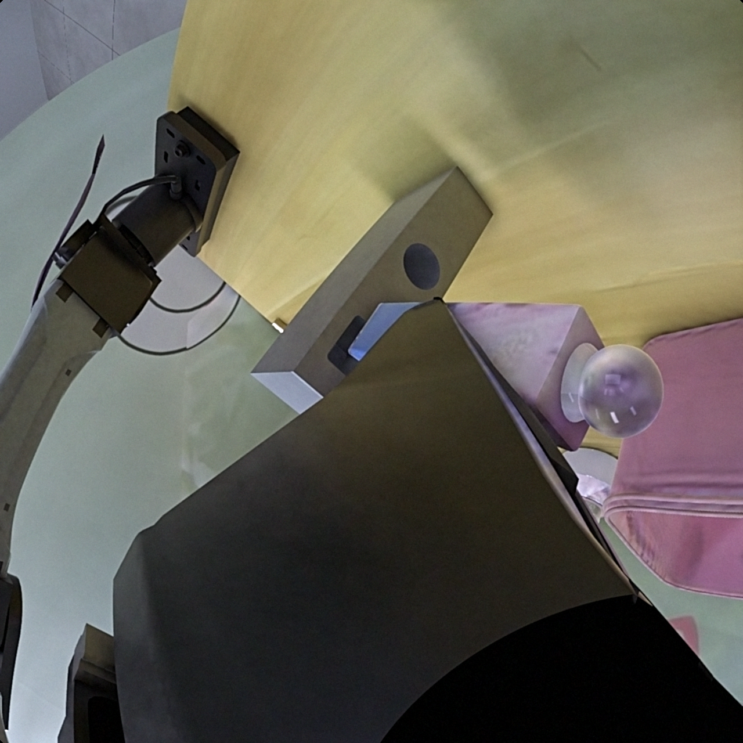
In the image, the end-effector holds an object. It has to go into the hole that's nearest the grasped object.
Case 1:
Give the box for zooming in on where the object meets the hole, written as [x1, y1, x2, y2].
[210, 130, 610, 530]
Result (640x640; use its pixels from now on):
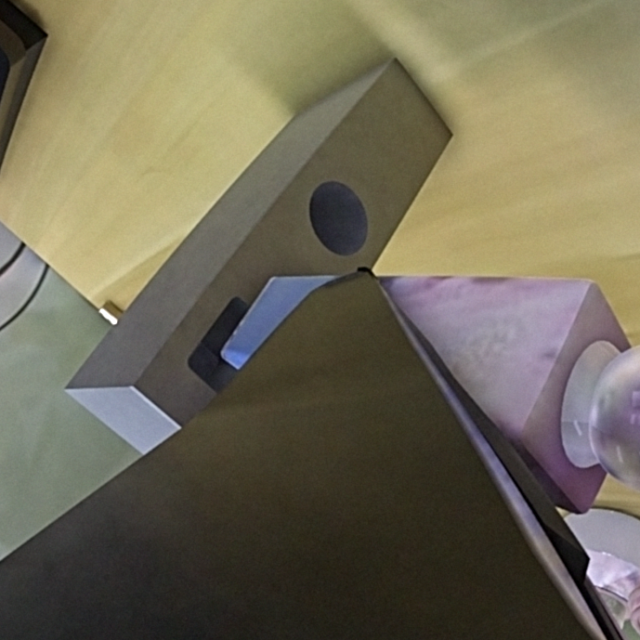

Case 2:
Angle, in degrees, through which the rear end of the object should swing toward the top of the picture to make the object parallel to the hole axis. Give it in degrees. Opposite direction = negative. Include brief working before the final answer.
Leading end at (280, 341)
50 mm back along its center line: (469, 378)
If it were straight, that would be at (501, 314)
The difference has a component of 59.4 px toward the bottom of the picture
At about 7.91 px/mm, that's 59.4 / 7.91 = 7.5 mm
Its rear end leans asin(7.5 / 50) = 9° that way, so its leading end points toward the top of the picture
Answer: +9

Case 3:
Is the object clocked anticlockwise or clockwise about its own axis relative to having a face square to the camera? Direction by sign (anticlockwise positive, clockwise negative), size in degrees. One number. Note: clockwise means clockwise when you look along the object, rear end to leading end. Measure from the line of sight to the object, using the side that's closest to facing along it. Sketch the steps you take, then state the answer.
Across its leading end, its midline runs from (253, 381) to (305, 303)
Square to the camera, that would run from (271, 388) to (288, 295)
So it's rolled about 26° clockwise
Answer: -26

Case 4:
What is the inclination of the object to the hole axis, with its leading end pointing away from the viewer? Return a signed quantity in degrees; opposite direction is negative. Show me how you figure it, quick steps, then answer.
Leading end at (280, 341)
50 mm back along its center line: (469, 378)
If it were straight, that would be at (501, 314)
The difference has a component of 31.3 px toward the viewer
At about 4.3 px/mm, that's 31.3 / 4.3 = 7.3 mm
Its rear end leans asin(7.3 / 50) = 8° that way, so its leading end points away from the viewer
Answer: +8

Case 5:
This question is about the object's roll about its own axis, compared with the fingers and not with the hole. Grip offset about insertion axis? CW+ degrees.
-6°

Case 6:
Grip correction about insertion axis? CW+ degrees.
+6°

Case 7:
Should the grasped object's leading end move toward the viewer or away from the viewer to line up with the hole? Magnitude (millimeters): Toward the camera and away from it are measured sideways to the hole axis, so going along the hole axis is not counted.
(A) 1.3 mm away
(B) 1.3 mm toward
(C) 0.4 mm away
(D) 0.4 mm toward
B

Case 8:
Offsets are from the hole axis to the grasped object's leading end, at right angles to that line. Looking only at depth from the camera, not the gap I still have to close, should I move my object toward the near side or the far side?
Toward the near side.

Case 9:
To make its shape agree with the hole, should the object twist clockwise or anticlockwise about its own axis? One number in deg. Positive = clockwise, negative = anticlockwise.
+6

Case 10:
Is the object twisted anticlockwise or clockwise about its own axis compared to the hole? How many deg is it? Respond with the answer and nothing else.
Anticlockwise, 6°

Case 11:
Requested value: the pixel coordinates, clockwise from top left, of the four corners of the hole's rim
(235, 293), (294, 352), (249, 422), (184, 363)

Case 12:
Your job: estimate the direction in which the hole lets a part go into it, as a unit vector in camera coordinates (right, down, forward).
[-0.55, 0.01, 0.84]

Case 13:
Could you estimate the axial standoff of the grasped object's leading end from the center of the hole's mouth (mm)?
12.3 mm

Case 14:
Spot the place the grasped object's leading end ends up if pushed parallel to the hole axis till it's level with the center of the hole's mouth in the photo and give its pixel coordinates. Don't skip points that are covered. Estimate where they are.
(246, 346)
